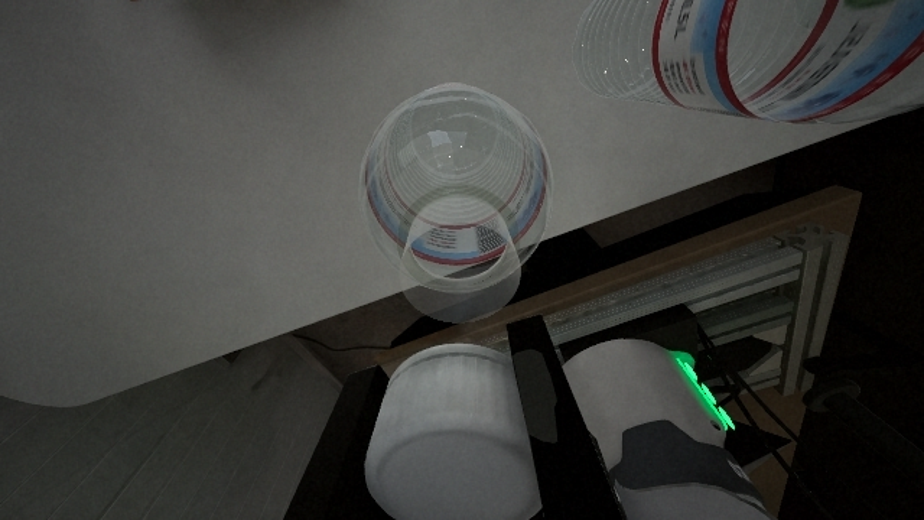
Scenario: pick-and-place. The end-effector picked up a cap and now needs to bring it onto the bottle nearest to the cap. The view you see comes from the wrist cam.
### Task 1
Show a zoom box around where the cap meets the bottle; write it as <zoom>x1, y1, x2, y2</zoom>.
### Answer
<zoom>240, 0, 760, 520</zoom>
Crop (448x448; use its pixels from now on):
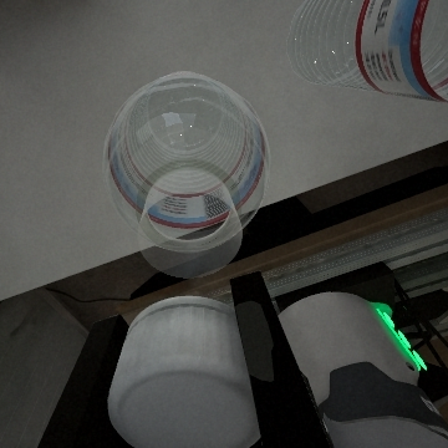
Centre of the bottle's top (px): [189, 211]
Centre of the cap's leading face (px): [190, 348]
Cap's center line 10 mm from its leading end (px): [189, 394]
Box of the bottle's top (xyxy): [135, 159, 242, 253]
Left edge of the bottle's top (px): [135, 214]
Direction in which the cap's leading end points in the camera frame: [0.02, -0.38, 0.93]
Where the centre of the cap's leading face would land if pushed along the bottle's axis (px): [187, 261]
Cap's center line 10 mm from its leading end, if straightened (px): [192, 399]

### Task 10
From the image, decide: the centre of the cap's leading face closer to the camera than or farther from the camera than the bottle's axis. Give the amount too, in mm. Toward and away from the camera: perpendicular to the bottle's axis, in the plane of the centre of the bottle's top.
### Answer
Farther, 17.8 mm

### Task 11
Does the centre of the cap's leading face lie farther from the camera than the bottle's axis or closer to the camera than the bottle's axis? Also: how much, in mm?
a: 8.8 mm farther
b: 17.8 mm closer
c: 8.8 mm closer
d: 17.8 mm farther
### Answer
d

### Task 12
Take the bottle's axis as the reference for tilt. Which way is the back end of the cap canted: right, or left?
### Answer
It's canted left.

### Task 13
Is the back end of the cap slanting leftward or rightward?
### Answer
It slants leftward.

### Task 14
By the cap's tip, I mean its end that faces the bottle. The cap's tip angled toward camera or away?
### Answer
away

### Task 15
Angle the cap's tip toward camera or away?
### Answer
toward
